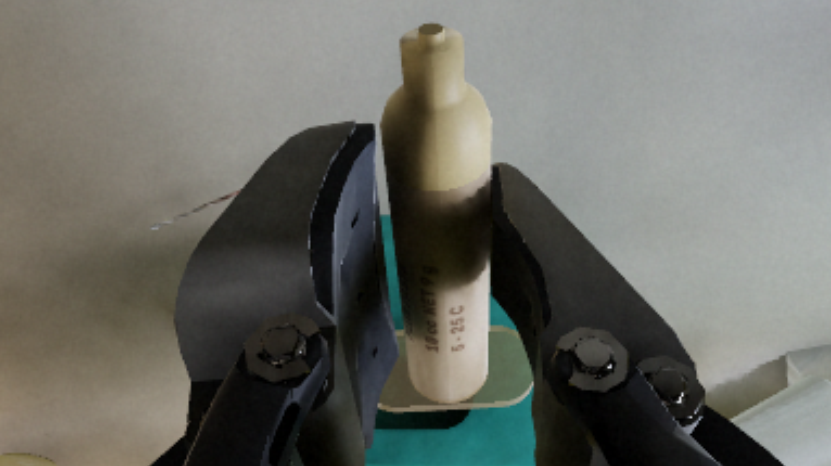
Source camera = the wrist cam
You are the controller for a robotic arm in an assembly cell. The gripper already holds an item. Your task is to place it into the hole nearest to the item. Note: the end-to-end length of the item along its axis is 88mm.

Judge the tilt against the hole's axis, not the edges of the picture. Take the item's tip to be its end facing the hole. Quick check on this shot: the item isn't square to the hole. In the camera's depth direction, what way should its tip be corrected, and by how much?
Away from the camera, 2.1°

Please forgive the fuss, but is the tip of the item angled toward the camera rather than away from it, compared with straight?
Yes

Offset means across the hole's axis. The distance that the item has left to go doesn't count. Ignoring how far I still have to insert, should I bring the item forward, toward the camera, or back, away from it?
I should bring it forward.

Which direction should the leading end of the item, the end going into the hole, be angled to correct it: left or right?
left

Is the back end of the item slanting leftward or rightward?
It slants leftward.

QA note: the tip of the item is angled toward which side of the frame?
Right

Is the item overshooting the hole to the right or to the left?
right

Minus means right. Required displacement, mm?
14.4 mm

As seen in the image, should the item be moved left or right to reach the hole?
Left
